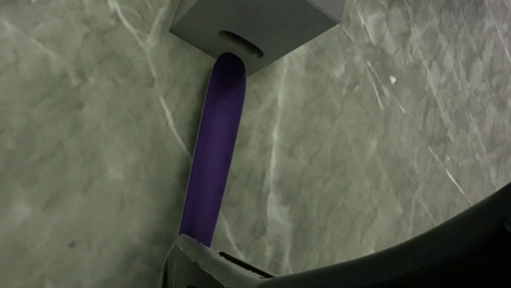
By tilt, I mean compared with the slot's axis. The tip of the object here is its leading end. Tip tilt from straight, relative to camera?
6° away from the camera.

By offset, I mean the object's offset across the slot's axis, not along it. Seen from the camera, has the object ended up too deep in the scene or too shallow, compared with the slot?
Too deep

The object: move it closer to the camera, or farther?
Closer

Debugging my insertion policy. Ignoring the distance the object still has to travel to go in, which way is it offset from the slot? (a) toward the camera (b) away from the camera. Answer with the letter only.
b

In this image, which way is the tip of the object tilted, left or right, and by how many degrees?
Left, 4 degrees

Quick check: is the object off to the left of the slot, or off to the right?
It's off to the left.

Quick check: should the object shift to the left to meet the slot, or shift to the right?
It should shift to the right.

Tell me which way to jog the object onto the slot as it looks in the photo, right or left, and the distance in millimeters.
Right, 1.6 millimeters
